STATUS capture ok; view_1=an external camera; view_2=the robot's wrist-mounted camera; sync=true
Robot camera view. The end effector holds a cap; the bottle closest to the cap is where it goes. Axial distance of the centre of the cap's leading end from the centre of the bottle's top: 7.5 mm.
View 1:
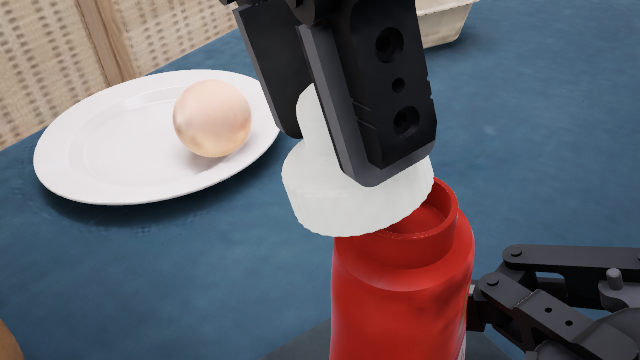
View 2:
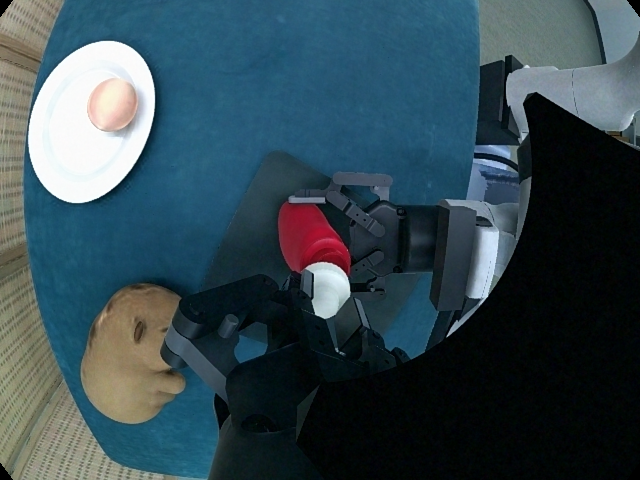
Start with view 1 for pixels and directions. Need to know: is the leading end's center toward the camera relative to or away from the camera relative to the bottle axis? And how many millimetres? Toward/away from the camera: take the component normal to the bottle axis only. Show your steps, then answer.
View 1: leading end at (362, 189), bottle at (404, 201)
View 2: leading end at (322, 286), bottle at (331, 271)
Let g be the gap along the axis, d the offset away from view 1's camera, and s the offset to the right in view 1
s ≈ -11.5 mm
In view 1 it looks 2.5 mm out along the axis: 0.76 g + 0.65 d + 0.03 s = 2.5
In view 2 it looks 4.2 mm out along the axis: 0.48 g - 0.84 d + 0.26 s = 4.2
Solving: g = 7.4 mm, d = -4.3 mm
Final answer: toward, 4.3 mm

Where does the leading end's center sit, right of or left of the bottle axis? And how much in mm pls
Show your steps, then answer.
Leading end at (362, 189), bottle at (404, 201)
Gap along the axis ≈ 7.5 mm
Pushed straight on, it lands at (362, 210)
Its miss has a component of 41.2 px left
Scale that way ≈ 3.58 px/mm
Offset = 41.2 / 3.58 = 11.5 mm
Final answer: left, 11.5 mm

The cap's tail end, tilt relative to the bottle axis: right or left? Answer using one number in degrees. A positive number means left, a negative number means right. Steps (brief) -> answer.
Leading end at (362, 189)
10 mm back along its center line: (352, 159)
If it were straight, that would be at (361, 160)
The difference has a component of 9.5 px left
At about 3.85 px/mm, that's 9.5 / 3.85 = 2.5 mm
Its tail end leans asin(2.5 / 10) = 14° that way, so its leading end points right
Final answer: 14

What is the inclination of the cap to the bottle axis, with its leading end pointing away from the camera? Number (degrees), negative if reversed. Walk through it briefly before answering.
Leading end at (362, 189)
10 mm back along its center line: (352, 159)
If it were straight, that would be at (361, 160)
The difference has a component of 1.7 px away from the camera
At about 2.28 px/mm, that's 1.7 / 2.28 = 0.7 mm
Its tail end leans asin(0.7 / 10) = 4° that way, so its leading end points toward the camera
Final answer: -4
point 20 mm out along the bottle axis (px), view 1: (406, 142)
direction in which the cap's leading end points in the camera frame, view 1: [0.30, 0.81, 0.51]
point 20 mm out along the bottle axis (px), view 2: (340, 281)
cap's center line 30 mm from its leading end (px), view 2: (323, 307)
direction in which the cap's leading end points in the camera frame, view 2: [-0.01, -0.28, 0.96]
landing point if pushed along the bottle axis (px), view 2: (319, 282)

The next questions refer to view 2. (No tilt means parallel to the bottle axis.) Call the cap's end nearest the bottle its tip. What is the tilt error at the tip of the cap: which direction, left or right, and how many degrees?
Right, 15°

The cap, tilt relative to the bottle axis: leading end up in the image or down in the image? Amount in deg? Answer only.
up, 1°

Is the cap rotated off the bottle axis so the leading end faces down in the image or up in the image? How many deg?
up, 1°
